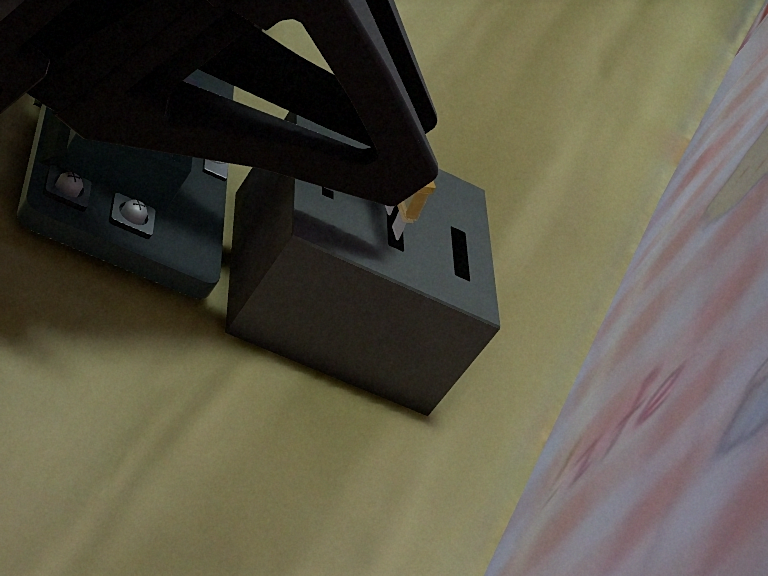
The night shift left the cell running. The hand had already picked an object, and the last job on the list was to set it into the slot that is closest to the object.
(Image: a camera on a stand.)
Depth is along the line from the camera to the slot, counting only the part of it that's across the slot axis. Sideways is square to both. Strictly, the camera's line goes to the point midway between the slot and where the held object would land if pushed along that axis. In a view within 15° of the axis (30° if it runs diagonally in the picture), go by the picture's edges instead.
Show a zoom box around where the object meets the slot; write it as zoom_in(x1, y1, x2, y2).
zoom_in(320, 160, 450, 290)
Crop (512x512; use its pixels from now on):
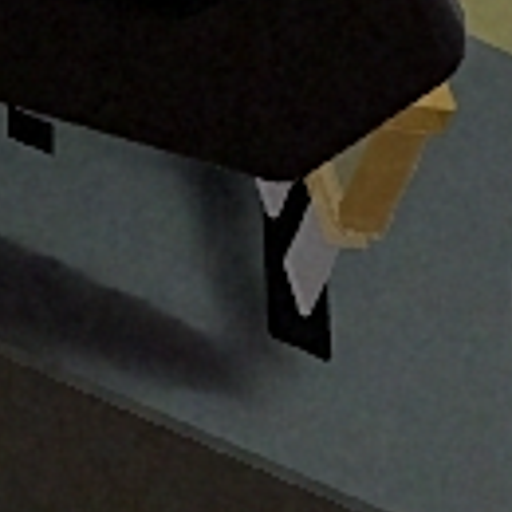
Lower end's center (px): (279, 240)
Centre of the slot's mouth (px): (295, 251)
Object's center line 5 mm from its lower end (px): (308, 176)
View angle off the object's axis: 56°
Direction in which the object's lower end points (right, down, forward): [-0.34, 0.73, 0.59]
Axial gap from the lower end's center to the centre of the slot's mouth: 0.0017 m
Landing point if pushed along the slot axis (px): (265, 259)
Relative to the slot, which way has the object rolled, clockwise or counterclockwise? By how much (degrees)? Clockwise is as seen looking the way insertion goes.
11° counterclockwise
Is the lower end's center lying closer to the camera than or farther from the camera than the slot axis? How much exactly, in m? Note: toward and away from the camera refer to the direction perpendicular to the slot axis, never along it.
0.0029 m closer
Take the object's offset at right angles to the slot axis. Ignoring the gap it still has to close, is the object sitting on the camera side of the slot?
Yes
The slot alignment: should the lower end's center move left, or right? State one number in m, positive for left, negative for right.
-0.0011
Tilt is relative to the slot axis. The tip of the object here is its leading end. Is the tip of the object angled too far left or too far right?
Too far right
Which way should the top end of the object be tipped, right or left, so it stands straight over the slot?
It should be tipped right.
